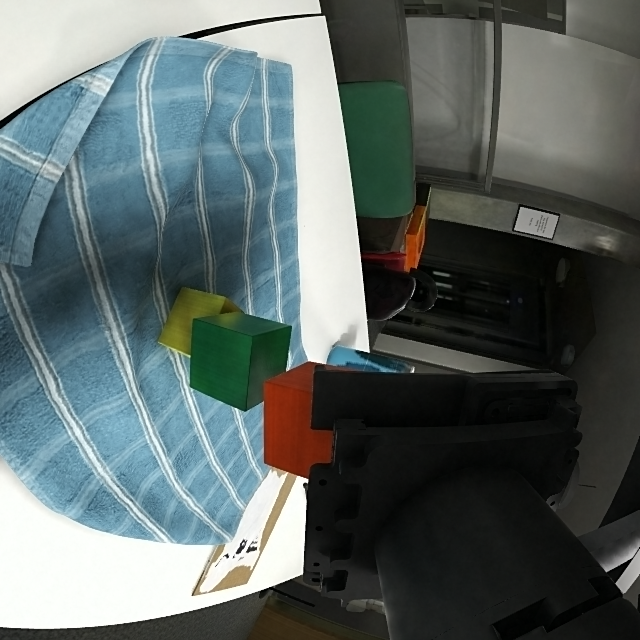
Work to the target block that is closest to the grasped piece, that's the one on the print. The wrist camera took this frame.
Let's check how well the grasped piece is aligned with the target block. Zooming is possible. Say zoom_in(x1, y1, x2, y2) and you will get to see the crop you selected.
zoom_in(140, 240, 380, 480)
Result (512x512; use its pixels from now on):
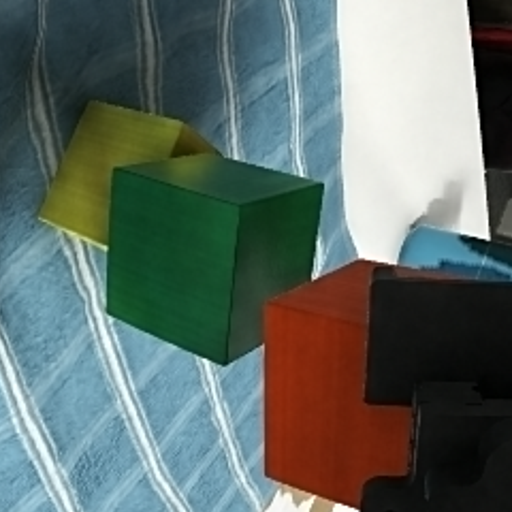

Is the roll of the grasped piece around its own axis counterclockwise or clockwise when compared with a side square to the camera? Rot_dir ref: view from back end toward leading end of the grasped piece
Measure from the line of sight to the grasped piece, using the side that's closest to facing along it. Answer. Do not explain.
Counterclockwise

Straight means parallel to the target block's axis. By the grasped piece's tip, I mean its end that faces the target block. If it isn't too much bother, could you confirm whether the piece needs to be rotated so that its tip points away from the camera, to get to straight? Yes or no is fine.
No

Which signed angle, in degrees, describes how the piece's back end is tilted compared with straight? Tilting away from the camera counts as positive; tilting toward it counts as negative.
-5°

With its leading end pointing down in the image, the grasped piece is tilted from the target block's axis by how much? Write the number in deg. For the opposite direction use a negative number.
4

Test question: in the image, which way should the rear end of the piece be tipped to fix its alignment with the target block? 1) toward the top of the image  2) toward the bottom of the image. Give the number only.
2

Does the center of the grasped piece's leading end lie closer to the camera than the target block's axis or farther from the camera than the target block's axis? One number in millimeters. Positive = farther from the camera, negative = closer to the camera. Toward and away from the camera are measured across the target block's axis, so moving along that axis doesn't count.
-12.4
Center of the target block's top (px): (278, 270)
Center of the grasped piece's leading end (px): (313, 362)
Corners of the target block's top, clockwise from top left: (239, 205), (326, 181), (308, 319), (225, 369)
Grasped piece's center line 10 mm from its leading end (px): (345, 370)
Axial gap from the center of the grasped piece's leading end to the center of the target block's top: 26.0 mm
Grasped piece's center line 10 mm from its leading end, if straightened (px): (345, 373)
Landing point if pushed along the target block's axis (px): (236, 333)
